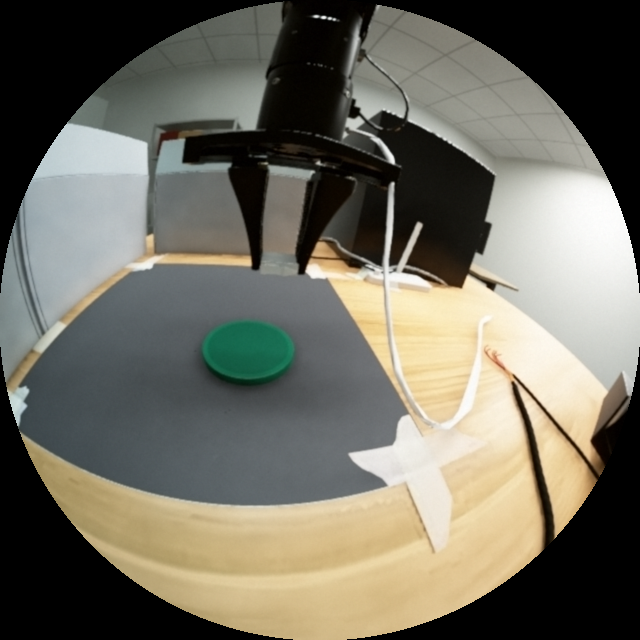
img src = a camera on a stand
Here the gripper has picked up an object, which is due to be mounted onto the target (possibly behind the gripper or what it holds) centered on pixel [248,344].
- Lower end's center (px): [278, 268]
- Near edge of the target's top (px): [245, 379]
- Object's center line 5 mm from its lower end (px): [279, 262]
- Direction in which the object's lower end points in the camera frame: [-0.19, 0.82, 0.54]
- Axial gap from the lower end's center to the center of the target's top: 76 mm
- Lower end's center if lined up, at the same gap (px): [250, 264]
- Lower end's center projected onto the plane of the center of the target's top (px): [271, 349]
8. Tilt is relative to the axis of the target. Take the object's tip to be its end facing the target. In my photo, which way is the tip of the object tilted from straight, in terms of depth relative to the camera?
Away from the camera
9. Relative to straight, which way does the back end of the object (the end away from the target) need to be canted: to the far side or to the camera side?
Far side
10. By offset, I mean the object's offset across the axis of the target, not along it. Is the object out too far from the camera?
No
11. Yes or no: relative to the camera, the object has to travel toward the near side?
No
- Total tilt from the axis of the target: 3°
